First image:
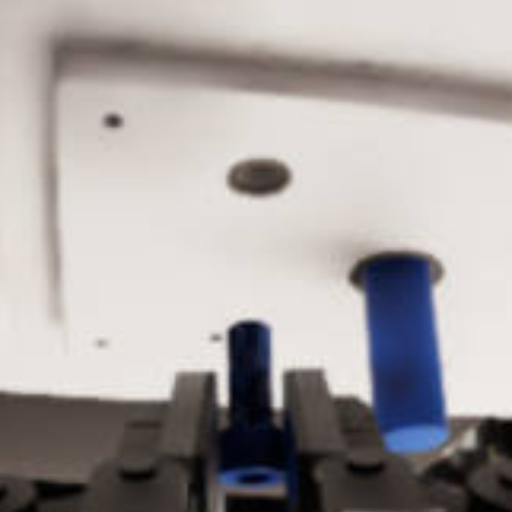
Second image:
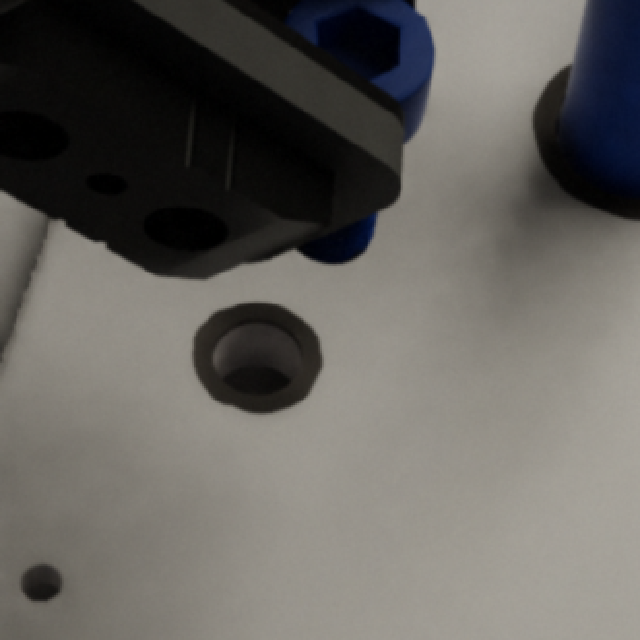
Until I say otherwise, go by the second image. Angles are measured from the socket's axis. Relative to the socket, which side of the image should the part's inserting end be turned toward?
Right
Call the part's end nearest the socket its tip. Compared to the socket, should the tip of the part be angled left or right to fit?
Right.
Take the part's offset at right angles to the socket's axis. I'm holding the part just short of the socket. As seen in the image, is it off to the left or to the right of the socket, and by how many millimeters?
To the right, 6 mm
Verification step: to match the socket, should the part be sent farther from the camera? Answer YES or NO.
YES
